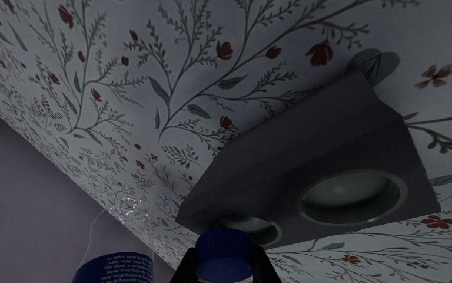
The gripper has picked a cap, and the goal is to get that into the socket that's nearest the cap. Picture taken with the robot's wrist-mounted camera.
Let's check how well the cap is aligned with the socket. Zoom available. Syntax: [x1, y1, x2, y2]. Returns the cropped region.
[140, 123, 300, 283]
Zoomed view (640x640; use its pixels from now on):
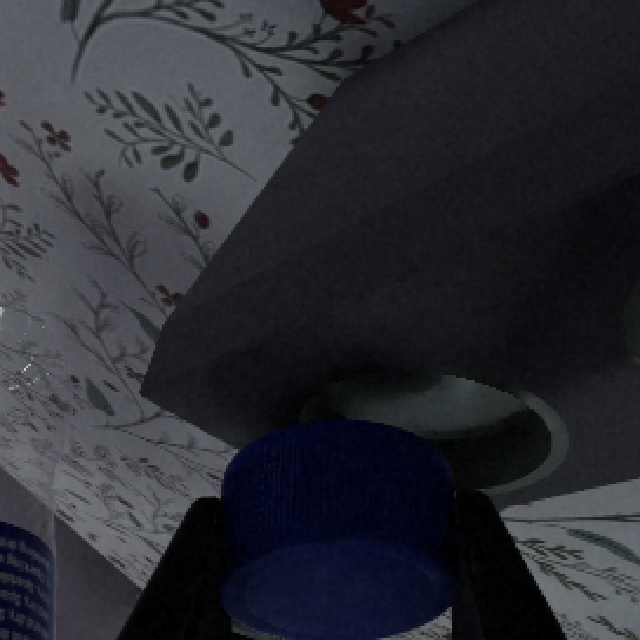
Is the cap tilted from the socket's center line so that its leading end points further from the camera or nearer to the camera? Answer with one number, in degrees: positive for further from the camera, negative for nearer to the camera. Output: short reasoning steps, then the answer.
Leading end at (337, 485)
10 mm back along its center line: (338, 573)
If it were straight, that would be at (327, 575)
The difference has a component of 2.9 px nearer to the camera
At about 2.83 px/mm, that's 2.9 / 2.83 = 1.0 mm
Its back end leans asin(1.0 / 10) = 6° that way, so its leading end points further from the camera
So: 6
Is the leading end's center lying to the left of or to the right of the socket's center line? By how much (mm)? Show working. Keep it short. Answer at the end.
Leading end at (337, 485), socket at (422, 437)
Gap along the axis ≈ 7.1 mm
Pushed straight in, it lands at (343, 430)
Its miss has a component of 79.4 px to the left
Scale that way ≈ 7.22 px/mm
Offset = 79.4 / 7.22 = 11.0 mm
So: left, 11.0 mm
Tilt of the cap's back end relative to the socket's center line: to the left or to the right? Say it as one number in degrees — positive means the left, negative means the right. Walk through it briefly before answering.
Leading end at (337, 485)
10 mm back along its center line: (338, 573)
If it were straight, that would be at (327, 575)
The difference has a component of 11.7 px to the right
At about 8.35 px/mm, that's 11.7 / 8.35 = 1.4 mm
Its back end leans asin(1.4 / 10) = 8° that way, so its leading end points to the left
So: -8
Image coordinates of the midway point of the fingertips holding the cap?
(341, 540)
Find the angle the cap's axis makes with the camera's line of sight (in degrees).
63°
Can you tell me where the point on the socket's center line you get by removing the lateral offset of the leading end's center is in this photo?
(421, 494)
